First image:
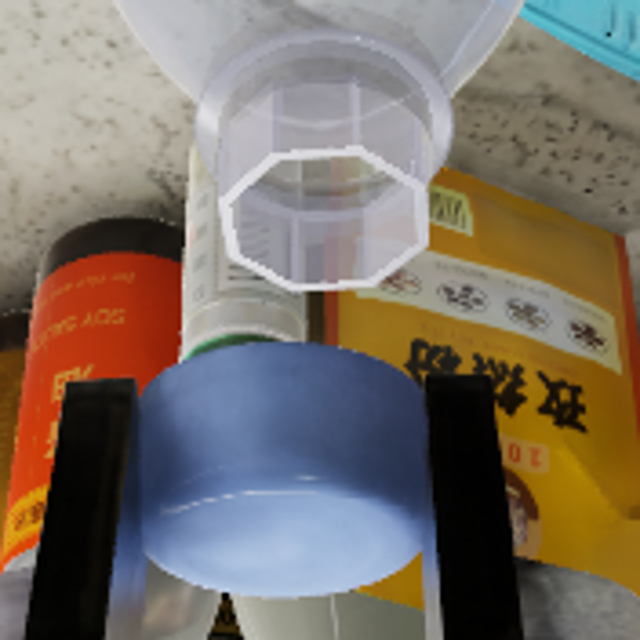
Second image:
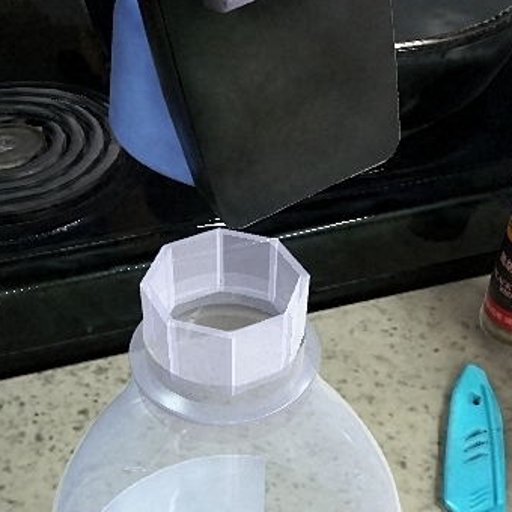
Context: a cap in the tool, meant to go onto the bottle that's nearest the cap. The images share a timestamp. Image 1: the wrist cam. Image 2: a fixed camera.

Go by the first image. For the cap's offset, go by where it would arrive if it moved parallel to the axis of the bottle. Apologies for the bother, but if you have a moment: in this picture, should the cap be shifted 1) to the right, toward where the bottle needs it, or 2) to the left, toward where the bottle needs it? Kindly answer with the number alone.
1

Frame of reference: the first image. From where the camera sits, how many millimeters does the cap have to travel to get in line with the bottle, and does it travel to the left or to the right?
5 mm, to the right

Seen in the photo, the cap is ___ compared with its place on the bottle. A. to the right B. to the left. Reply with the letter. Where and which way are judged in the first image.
B

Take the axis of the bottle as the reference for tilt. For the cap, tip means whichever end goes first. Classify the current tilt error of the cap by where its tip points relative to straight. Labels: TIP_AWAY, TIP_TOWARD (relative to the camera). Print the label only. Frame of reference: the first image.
TIP_TOWARD
